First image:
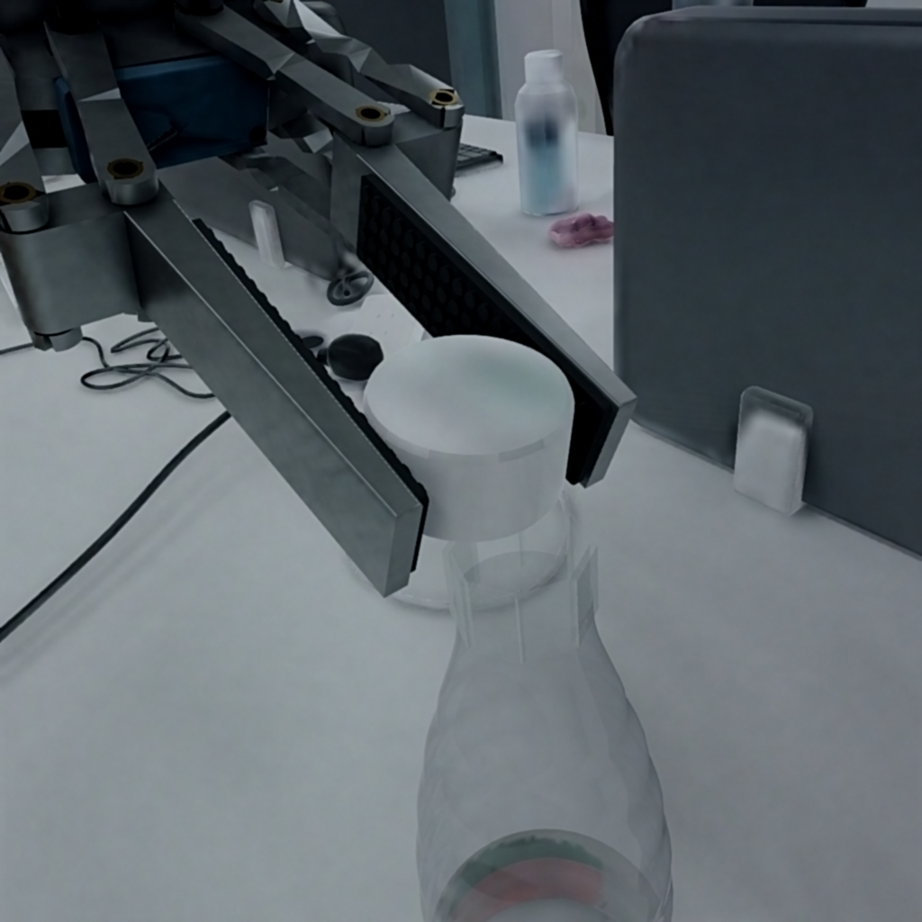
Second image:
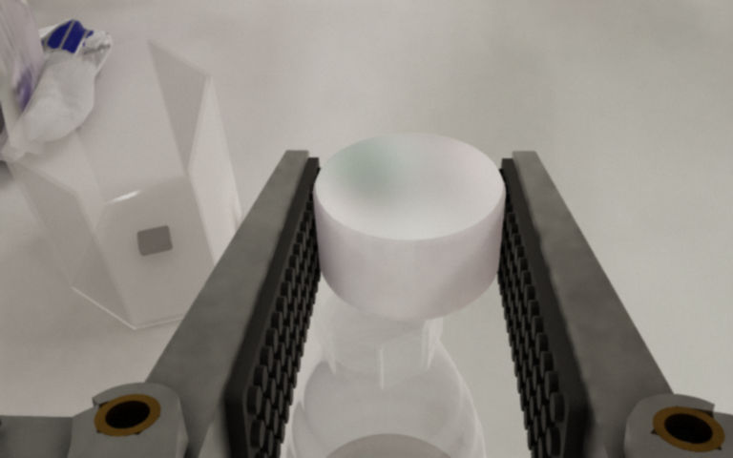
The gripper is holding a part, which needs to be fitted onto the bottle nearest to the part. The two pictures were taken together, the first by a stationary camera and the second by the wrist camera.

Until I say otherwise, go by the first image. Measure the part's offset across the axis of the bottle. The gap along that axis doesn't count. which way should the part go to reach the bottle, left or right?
right

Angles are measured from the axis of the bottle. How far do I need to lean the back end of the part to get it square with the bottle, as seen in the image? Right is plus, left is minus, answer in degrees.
-7°

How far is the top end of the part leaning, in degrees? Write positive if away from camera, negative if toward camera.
-8°

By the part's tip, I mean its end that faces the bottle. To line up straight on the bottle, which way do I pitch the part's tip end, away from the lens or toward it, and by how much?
Toward the lens, 8°

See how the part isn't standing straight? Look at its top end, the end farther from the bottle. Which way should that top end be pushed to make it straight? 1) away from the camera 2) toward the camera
1
